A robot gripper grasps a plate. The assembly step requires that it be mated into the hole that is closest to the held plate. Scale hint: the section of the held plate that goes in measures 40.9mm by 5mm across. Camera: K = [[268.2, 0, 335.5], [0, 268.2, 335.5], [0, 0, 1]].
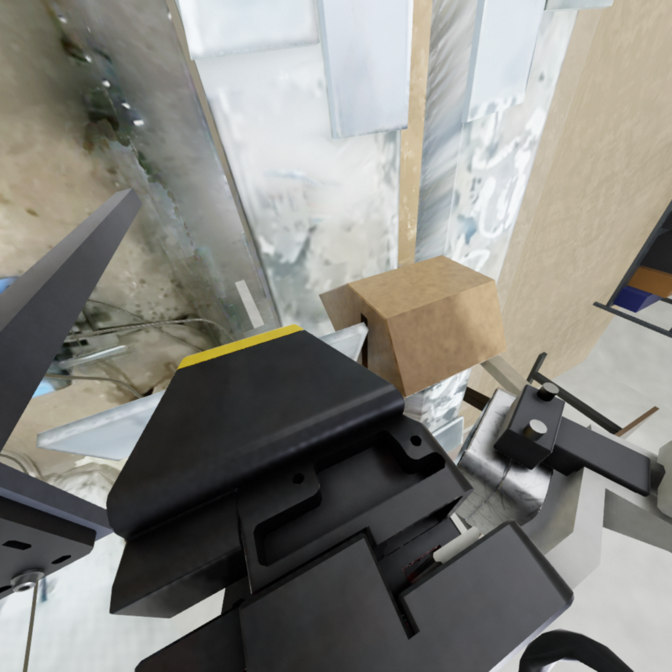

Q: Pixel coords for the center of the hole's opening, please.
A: (364, 349)
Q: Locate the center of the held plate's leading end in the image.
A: (359, 346)
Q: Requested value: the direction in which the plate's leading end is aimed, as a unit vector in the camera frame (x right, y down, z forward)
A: [0.91, -0.32, 0.28]
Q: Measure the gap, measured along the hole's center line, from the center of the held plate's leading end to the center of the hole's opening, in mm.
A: 1 mm
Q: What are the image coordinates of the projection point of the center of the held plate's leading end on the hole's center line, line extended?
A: (362, 350)
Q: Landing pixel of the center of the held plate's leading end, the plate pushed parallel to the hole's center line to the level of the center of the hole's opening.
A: (361, 346)
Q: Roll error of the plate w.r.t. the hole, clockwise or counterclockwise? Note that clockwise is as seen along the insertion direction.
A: clockwise
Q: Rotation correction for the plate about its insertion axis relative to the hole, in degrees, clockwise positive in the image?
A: -22.0
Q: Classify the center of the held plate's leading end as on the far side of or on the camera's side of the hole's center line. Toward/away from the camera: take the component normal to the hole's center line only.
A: far side
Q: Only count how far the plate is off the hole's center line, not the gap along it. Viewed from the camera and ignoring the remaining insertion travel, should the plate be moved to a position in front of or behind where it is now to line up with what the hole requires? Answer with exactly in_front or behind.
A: in_front
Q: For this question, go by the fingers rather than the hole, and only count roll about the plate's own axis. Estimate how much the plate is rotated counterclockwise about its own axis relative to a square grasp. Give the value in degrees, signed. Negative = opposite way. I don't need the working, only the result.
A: -18.1
